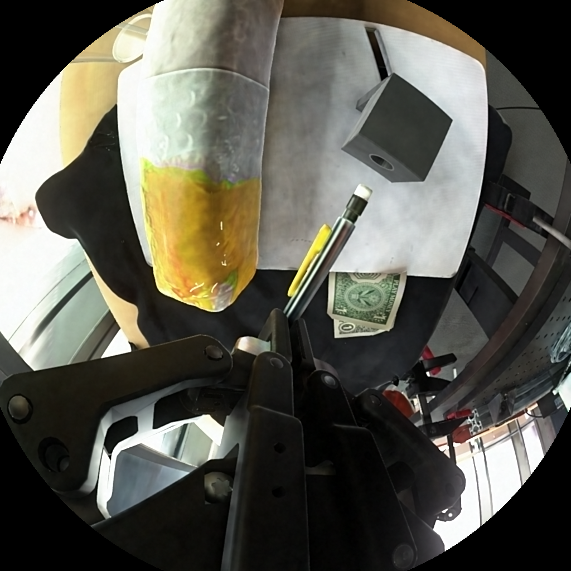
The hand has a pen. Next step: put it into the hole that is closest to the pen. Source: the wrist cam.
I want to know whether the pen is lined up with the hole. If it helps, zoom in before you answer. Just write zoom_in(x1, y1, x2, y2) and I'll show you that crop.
zoom_in(310, 110, 460, 260)
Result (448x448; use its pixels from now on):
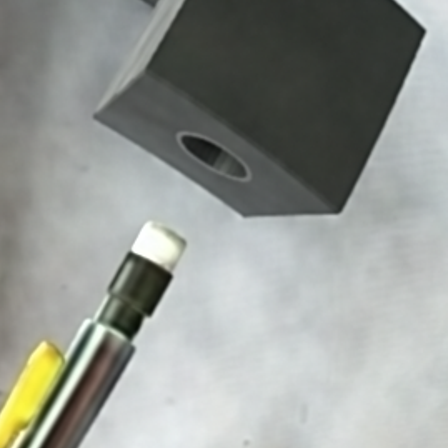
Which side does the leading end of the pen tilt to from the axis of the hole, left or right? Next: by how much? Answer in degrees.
0°
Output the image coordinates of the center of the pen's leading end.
(168, 231)
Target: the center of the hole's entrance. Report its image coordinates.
(213, 156)
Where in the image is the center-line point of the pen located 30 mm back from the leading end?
(63, 415)
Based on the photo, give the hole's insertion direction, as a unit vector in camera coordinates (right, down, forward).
[0.45, -0.80, -0.39]
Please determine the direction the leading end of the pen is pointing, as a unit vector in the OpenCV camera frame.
[0.45, -0.81, -0.38]
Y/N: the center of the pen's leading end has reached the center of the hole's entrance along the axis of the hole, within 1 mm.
no
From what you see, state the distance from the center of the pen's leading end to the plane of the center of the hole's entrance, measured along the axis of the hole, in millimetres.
13 mm
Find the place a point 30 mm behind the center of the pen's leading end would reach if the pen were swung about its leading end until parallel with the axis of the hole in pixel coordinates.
(62, 414)
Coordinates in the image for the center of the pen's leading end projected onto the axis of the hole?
(172, 231)
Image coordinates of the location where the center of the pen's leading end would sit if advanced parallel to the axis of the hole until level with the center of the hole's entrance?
(209, 158)
